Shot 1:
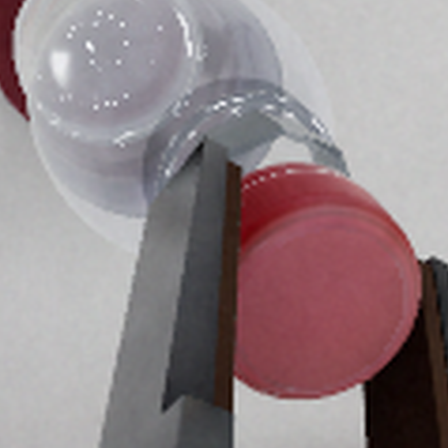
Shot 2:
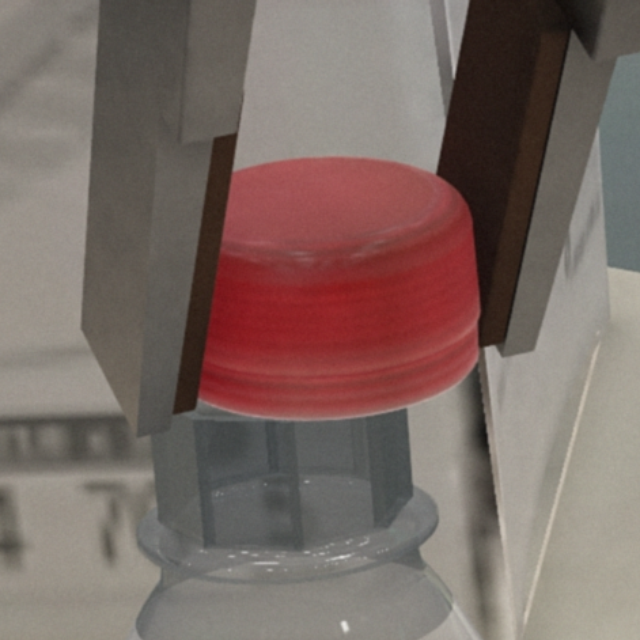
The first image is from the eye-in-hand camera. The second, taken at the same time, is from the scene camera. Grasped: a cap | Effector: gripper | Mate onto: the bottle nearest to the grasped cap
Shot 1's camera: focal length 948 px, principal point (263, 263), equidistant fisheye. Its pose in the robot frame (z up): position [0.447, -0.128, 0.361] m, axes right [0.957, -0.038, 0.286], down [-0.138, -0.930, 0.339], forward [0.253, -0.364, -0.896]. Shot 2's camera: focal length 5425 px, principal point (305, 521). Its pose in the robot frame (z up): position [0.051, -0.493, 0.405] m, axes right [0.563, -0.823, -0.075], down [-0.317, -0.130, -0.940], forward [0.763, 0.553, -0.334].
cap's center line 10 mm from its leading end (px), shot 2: (321, 273)
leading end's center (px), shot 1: (286, 259)

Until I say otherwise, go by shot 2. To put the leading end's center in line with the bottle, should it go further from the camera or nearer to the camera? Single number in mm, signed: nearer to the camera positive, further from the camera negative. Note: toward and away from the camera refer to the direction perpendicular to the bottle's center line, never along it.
-3.8

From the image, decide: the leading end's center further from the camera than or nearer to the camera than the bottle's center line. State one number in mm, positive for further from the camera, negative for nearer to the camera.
-3.8

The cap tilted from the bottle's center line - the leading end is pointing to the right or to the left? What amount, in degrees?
1° left

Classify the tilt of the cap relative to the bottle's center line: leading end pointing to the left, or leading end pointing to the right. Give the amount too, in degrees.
1° left
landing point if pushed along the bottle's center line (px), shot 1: (280, 253)
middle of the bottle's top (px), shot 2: (275, 382)
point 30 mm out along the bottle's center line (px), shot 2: (253, 106)
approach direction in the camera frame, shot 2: [0.08, 0.94, 0.33]
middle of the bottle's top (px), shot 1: (278, 213)

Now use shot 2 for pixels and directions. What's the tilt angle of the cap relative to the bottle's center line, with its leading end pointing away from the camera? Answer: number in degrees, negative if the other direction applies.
4

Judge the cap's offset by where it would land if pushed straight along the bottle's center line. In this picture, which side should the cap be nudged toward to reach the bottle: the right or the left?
It should be nudged toward the left.

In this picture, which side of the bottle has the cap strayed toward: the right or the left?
It has strayed toward the right.
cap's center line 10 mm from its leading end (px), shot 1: (304, 286)
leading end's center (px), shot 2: (326, 363)
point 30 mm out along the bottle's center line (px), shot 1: (350, 282)
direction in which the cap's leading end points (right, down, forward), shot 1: [-0.24, -0.40, 0.89]
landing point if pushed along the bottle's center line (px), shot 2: (328, 389)
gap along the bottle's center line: 2.9 mm

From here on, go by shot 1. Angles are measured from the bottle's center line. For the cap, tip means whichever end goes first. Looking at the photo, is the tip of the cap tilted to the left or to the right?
To the right.

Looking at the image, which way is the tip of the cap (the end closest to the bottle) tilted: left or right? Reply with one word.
right
